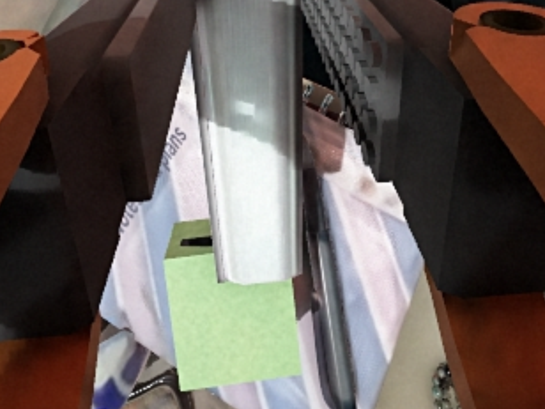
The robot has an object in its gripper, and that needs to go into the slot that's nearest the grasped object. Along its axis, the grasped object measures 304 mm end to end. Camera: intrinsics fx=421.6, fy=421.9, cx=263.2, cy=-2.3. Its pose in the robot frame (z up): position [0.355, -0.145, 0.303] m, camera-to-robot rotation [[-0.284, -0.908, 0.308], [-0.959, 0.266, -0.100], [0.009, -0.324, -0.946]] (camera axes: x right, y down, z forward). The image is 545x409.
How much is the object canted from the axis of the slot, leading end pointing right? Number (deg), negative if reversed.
-1
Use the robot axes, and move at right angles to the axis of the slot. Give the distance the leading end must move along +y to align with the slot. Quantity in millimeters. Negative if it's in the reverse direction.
+11.4
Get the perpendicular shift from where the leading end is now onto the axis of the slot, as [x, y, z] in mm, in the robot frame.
[14.0, 11.4, -27.1]
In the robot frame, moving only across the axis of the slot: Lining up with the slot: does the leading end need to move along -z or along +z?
-z
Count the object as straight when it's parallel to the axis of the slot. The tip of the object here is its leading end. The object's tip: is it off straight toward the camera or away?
Away, by 19°.
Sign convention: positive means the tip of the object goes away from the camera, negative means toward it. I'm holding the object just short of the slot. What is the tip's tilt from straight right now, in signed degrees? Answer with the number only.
19
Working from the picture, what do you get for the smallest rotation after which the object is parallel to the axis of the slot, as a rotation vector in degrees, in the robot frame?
[2, 19, 3]
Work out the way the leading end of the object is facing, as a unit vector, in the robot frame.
[-0.72, 0.17, -0.67]
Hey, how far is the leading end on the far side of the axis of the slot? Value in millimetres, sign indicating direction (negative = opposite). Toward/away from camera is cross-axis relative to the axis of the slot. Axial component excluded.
-30.6
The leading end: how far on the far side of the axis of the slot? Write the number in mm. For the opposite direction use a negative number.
-30.6
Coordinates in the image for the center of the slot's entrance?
(226, 239)
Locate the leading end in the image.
(260, 278)
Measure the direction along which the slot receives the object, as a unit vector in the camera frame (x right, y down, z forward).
[0.10, 0.99, 0.09]
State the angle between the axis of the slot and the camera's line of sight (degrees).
56°
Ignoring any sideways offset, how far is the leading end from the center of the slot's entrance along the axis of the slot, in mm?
3.0 mm
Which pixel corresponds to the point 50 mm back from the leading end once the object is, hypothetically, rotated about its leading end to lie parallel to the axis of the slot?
(245, 146)
